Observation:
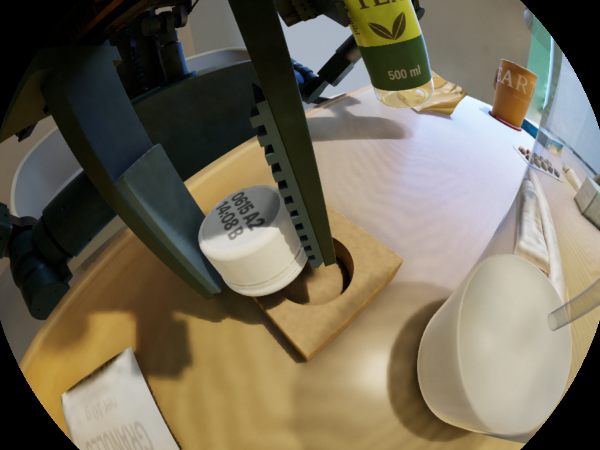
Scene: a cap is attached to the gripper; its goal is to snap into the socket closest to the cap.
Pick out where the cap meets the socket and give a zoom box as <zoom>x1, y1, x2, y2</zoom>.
<zoom>120, 140, 380, 400</zoom>
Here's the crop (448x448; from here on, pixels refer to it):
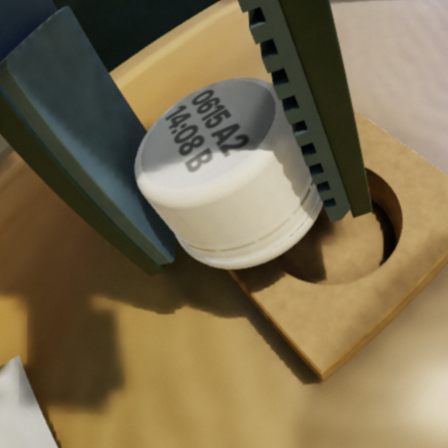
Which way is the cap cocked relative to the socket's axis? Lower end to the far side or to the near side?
Near side
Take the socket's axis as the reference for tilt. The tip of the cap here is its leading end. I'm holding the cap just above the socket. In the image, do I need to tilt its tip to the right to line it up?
No
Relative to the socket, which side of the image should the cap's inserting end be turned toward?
Left
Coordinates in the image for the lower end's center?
(249, 199)
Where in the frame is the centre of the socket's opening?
(329, 216)
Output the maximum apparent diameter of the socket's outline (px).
145 px
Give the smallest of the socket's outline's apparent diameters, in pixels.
124 px
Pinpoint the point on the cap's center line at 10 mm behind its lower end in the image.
(228, 166)
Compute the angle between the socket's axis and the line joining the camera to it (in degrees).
31°
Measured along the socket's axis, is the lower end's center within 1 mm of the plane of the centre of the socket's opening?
No
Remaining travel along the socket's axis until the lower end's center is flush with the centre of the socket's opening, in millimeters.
11.9 mm
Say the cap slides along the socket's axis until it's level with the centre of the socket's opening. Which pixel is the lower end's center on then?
(259, 228)
